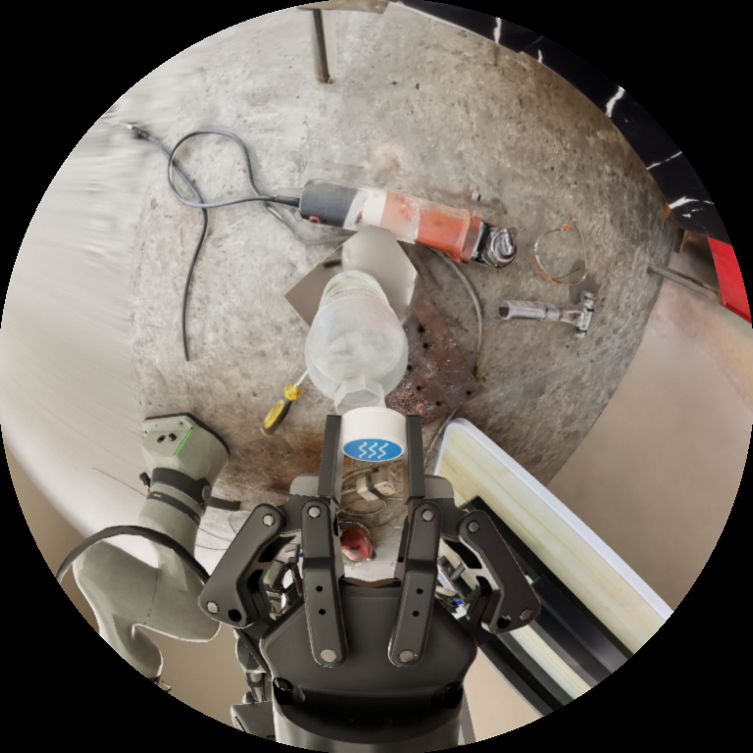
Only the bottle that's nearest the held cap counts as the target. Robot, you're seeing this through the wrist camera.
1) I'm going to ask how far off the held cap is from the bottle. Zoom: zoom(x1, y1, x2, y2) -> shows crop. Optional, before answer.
zoom(300, 350, 420, 470)
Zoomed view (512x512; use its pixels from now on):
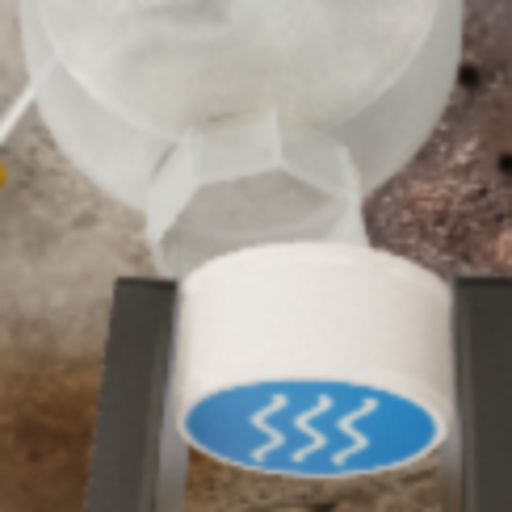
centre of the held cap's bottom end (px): [315, 316]
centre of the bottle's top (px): [260, 251]
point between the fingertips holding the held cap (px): [314, 320]
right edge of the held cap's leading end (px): [457, 316]
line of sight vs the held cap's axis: 62 deg
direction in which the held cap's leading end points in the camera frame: [0.02, -0.78, 0.62]
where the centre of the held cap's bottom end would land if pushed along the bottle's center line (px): [309, 277]
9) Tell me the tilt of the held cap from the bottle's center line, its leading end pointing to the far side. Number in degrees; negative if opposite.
-19
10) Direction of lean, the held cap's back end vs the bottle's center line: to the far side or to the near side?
far side
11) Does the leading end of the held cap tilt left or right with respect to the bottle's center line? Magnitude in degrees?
8 deg right
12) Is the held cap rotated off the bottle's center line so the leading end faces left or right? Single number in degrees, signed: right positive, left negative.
8
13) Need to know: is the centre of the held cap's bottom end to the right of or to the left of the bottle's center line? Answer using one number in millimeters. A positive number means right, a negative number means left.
5
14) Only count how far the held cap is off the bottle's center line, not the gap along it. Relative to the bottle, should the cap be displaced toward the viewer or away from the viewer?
Toward the viewer
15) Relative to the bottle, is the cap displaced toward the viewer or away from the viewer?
Away from the viewer
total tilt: 21 deg
